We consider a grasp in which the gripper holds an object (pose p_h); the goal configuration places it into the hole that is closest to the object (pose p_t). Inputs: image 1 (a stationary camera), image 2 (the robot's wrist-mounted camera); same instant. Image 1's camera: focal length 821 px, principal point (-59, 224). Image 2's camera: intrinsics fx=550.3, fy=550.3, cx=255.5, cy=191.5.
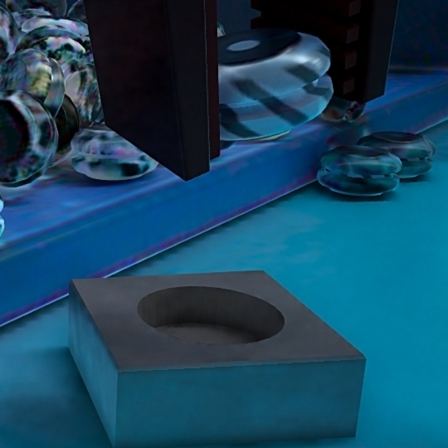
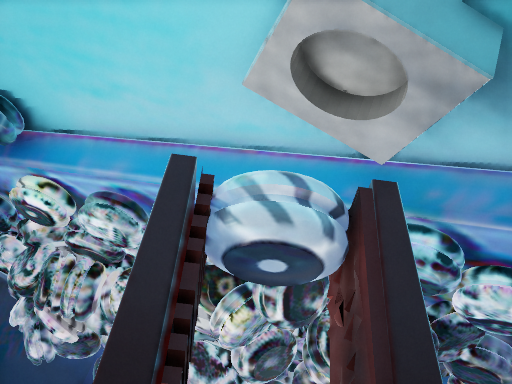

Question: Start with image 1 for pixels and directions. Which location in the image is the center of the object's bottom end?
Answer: (252, 121)

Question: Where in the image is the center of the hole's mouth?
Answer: (208, 312)

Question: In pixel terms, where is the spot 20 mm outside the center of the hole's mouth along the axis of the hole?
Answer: (217, 196)

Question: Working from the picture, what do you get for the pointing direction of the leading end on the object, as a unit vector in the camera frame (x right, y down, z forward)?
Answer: [0.27, 0.87, 0.40]

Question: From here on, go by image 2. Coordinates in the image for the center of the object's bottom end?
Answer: (278, 198)

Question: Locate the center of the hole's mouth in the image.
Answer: (347, 78)

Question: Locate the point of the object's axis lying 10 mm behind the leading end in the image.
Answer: (273, 254)

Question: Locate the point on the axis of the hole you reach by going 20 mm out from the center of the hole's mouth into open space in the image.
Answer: (316, 156)

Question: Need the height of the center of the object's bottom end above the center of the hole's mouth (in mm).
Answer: 32.3

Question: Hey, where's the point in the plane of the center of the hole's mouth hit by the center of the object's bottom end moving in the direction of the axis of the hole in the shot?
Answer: (334, 62)

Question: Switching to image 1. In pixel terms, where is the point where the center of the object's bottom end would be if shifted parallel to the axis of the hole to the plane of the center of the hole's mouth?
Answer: (235, 316)

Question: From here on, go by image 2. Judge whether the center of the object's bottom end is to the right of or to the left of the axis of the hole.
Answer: Left

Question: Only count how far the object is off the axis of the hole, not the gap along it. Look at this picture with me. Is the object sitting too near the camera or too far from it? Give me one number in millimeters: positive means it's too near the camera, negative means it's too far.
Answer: +2.7 mm

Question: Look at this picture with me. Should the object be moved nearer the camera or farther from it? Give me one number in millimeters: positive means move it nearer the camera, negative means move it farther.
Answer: -2.7 mm

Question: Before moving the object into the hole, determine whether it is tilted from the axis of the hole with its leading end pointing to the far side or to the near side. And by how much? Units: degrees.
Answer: 3 degrees to the far side

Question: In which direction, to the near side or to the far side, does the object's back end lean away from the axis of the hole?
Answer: Near side

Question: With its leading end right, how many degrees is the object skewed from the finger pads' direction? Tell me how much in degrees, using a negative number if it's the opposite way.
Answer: 0

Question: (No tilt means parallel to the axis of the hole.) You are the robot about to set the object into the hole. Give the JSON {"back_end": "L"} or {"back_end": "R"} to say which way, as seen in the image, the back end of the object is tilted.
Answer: {"back_end": "R"}

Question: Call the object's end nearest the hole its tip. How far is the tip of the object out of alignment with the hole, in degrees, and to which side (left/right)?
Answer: 15 degrees, left

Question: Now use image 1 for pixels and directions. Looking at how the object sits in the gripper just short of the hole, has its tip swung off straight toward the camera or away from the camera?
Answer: Its tip has swung 11° away from the camera.

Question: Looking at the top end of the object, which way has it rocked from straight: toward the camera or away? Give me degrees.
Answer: Toward the camera, 11°

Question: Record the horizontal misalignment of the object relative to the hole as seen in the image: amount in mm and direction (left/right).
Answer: 4.2 mm right

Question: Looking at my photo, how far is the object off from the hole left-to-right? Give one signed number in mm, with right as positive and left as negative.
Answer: +4.2 mm
